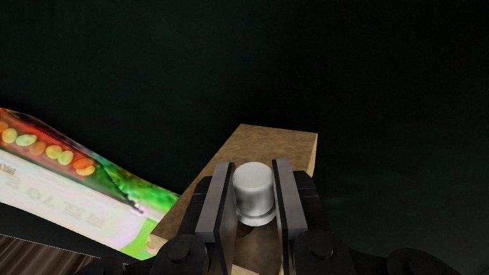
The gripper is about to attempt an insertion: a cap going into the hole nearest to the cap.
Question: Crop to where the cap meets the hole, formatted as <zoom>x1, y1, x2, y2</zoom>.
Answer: <zoom>190, 105, 360, 275</zoom>
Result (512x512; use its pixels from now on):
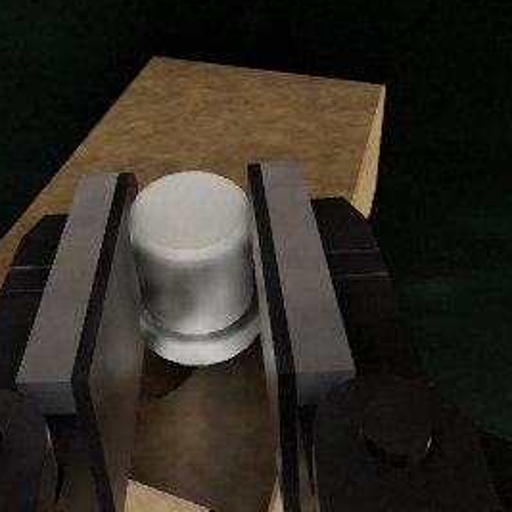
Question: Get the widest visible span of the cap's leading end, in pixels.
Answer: 133 px
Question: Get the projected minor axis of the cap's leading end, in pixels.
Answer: 110 px
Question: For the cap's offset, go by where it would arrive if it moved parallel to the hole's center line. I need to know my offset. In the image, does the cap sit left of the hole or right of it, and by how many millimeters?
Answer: Right of it, 10 mm
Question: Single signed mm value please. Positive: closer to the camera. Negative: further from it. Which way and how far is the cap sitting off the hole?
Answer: -1
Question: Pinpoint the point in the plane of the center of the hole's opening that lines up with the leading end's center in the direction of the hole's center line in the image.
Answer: [200, 325]
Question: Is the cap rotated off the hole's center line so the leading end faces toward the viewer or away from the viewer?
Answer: Away
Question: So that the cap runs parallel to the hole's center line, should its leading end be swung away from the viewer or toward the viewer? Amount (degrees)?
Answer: Toward, 3°
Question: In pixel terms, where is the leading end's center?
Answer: [198, 307]
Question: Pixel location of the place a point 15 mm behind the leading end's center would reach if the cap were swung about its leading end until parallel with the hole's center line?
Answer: [192, 226]
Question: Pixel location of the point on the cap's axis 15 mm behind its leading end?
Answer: [191, 231]
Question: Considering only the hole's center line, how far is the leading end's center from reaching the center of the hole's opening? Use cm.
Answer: 0.4 cm
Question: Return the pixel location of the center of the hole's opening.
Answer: [133, 340]
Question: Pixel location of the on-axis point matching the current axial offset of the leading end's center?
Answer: [130, 322]
